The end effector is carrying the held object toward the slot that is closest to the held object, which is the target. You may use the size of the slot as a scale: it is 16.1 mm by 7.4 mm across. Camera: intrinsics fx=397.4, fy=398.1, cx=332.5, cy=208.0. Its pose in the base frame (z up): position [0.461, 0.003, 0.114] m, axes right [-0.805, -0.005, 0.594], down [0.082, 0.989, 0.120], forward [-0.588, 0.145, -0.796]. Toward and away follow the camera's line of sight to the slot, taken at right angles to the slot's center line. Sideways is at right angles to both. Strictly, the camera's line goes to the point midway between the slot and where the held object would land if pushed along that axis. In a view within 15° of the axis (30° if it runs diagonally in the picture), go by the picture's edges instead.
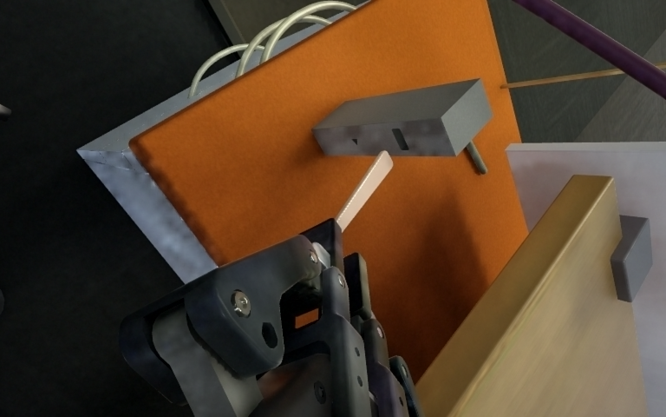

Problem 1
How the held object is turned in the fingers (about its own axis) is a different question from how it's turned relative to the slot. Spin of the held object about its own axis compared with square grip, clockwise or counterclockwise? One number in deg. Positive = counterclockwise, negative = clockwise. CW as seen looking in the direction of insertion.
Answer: 0
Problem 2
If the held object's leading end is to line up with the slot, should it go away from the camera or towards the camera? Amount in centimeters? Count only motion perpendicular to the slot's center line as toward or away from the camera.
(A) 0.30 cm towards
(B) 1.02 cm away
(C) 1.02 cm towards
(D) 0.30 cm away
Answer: B
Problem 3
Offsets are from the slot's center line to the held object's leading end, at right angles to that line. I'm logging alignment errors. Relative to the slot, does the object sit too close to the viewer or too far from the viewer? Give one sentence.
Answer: It sits too close to the viewer.
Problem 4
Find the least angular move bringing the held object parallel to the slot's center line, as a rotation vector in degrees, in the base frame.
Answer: [-7, 9, -2]
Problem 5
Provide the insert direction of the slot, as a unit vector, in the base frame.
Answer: [-0.82, -0.58, 0.00]
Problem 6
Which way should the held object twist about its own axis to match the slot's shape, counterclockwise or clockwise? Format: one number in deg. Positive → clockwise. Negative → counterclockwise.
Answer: 1
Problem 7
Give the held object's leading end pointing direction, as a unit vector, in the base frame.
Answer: [-0.78, -0.59, -0.20]
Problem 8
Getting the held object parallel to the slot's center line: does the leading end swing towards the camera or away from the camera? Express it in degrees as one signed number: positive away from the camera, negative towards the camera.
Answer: -9
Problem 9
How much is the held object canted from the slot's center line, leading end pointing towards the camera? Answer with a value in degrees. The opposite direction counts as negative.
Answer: -9
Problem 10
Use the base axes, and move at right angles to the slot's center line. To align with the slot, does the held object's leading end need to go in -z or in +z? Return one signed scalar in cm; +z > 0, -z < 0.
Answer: -1.01
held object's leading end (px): (388, 156)
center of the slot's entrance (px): (400, 139)
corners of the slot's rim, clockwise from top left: (390, 128), (399, 128), (409, 150), (401, 150)
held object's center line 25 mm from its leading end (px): (368, 184)
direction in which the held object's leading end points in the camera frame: [0.51, -0.67, 0.53]
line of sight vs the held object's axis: 47°
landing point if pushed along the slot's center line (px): (410, 135)
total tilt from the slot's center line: 12°
